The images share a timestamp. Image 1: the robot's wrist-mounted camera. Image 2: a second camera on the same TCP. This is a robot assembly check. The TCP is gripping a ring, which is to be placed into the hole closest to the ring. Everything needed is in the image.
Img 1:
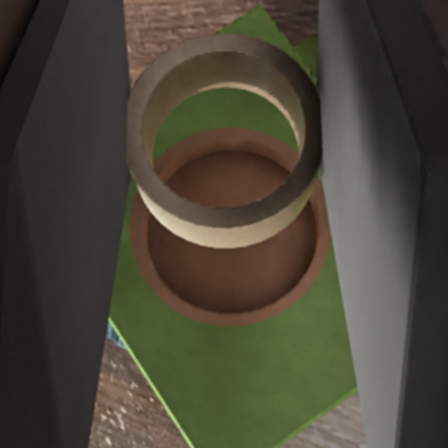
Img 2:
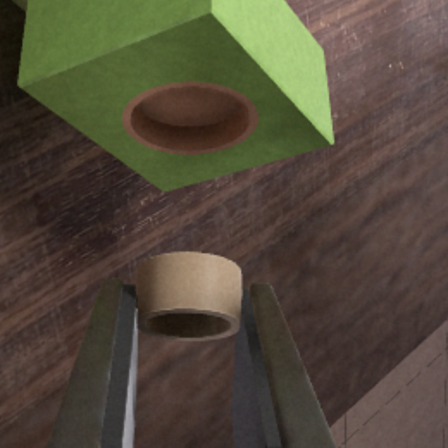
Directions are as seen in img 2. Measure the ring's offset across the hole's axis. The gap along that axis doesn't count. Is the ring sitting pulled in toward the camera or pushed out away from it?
Pushed out away from the camera, 1.6 mm.
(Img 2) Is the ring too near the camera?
No
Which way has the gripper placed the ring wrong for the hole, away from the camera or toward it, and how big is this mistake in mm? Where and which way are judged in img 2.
Away from the camera, 1.6 mm.
